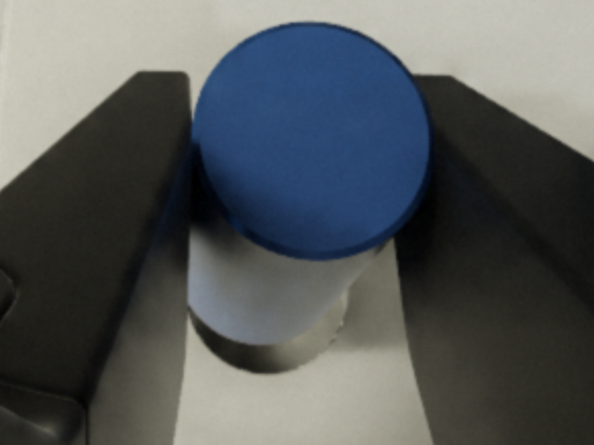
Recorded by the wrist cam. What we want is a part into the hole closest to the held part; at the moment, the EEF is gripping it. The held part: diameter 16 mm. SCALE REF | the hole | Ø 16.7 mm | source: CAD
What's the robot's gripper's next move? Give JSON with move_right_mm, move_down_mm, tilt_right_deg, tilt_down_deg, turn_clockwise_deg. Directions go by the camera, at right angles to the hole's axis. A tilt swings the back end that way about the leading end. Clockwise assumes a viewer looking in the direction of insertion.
{"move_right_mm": 0.4, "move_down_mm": 0.1, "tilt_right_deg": -6, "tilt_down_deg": -4, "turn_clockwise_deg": 0}
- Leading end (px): (258, 260)
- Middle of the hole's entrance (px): (266, 290)
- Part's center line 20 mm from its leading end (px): (276, 220)
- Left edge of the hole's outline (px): (186, 291)
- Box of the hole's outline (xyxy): [186, 212, 346, 373]
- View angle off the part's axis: 10°
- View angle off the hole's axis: 12°
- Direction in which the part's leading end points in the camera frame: [-0.03, 0.37, 0.93]
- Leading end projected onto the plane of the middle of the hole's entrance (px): (262, 289)
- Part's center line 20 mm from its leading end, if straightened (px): (251, 205)
